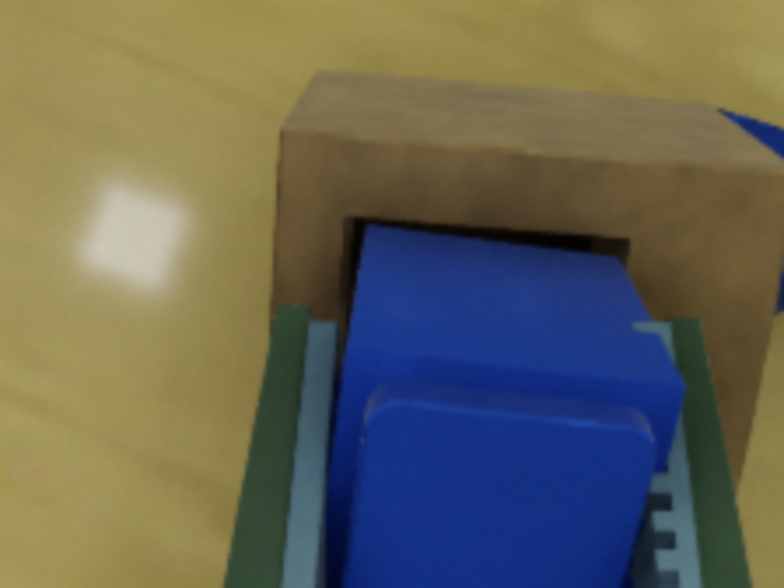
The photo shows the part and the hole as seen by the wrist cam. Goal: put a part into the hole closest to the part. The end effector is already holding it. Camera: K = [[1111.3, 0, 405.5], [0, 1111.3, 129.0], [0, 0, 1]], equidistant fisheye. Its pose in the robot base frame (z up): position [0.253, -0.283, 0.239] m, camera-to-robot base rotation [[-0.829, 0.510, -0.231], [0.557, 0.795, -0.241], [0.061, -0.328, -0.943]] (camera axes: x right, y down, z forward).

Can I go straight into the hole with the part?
Not yet. Twist the part 3.2° counterclockwise, as seen from its back end. Then push it straight in.
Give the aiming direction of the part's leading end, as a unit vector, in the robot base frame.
[-0.34, -0.39, -0.85]
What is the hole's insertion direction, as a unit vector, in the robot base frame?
[-0.34, -0.39, -0.86]
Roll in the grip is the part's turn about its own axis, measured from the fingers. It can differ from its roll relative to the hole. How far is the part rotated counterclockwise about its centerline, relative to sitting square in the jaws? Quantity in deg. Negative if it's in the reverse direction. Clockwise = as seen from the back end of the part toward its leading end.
-5.5
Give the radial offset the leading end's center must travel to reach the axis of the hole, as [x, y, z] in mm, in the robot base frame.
[0.2, 0.5, -0.3]
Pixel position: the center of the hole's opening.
(474, 360)
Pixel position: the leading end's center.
(474, 358)
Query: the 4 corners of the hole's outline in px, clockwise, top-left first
(344, 215), (630, 238), (591, 487), (327, 469)
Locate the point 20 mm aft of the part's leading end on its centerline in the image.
(482, 428)
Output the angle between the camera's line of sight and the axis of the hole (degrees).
23.7
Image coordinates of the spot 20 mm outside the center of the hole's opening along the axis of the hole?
(481, 430)
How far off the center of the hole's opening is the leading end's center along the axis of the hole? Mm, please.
0.7 mm
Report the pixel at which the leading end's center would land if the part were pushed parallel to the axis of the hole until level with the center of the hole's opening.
(474, 356)
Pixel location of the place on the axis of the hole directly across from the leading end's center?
(474, 362)
